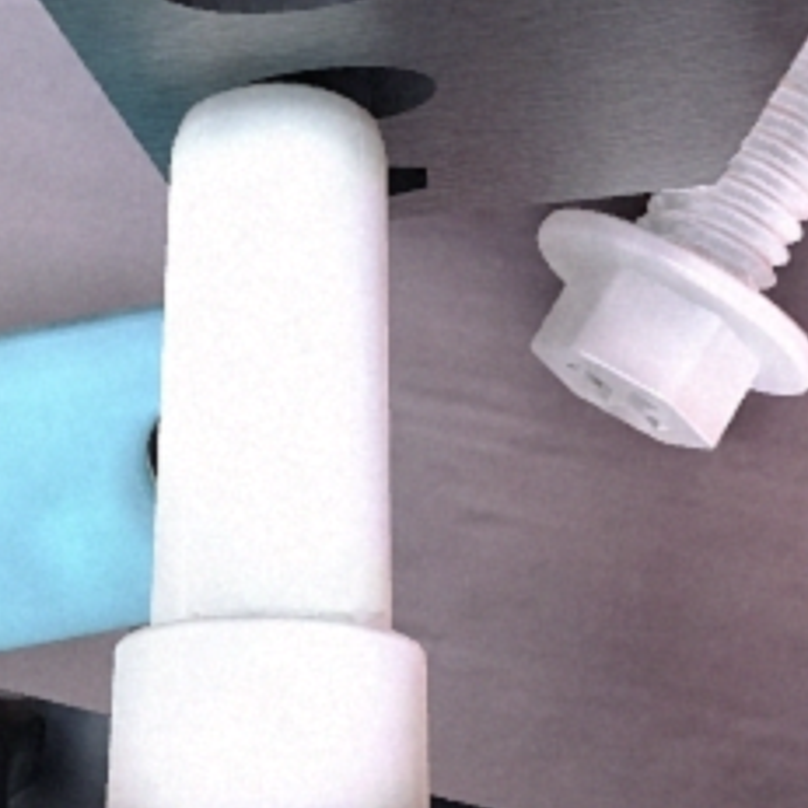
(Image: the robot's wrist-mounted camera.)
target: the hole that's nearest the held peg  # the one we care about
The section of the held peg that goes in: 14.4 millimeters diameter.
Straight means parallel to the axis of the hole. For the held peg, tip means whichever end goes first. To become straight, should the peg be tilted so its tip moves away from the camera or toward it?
It should be tilted so its tip moves toward the camera.

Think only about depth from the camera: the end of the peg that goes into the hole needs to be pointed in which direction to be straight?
Toward the camera

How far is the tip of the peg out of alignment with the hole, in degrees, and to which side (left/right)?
5.4 degrees, right

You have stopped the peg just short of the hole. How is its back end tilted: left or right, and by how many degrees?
Left, 5.4°

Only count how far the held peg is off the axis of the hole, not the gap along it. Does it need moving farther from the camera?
Yes.

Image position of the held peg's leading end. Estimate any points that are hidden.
(279, 119)

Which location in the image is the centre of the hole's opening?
(324, 99)

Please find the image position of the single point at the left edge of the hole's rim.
(212, 110)

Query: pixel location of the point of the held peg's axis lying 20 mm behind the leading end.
(274, 399)

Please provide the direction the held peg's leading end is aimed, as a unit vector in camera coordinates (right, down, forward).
[0.02, -0.91, 0.42]

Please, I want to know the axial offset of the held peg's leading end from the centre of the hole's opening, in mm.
1.8

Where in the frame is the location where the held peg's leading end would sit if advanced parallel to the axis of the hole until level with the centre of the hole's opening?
(276, 94)
